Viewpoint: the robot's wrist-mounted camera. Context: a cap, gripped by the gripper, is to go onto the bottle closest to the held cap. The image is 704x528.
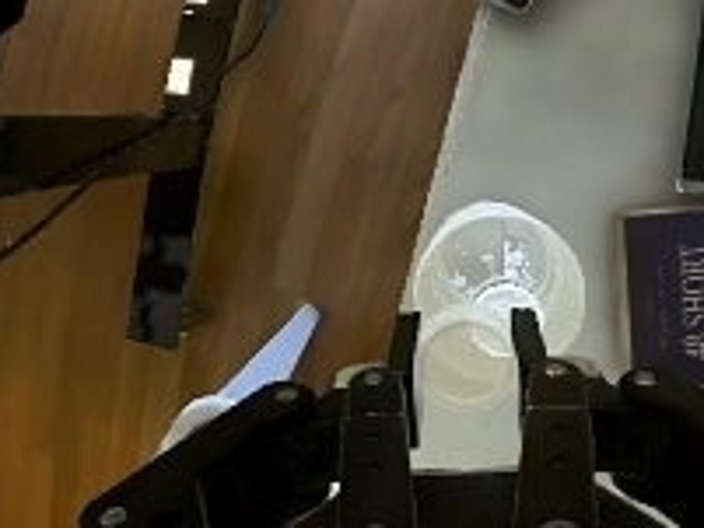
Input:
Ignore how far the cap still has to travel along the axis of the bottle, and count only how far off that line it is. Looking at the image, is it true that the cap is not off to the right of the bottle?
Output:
Yes
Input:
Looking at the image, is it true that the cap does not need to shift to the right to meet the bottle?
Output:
No
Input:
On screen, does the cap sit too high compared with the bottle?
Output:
No
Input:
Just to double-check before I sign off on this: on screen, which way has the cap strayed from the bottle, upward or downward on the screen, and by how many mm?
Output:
Downward, 3 mm
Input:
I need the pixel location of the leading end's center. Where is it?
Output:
[466, 352]
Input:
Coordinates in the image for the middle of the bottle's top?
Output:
[507, 323]
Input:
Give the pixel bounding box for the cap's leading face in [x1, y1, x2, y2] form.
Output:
[415, 303, 517, 398]
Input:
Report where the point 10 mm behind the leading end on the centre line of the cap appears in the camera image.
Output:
[466, 364]
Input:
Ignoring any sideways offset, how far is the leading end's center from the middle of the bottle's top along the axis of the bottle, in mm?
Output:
Unclear when looking along the axis: roughly 15 to 36 mm. A look from the side would settle it.
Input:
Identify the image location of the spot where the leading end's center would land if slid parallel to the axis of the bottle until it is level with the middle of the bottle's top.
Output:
[466, 333]
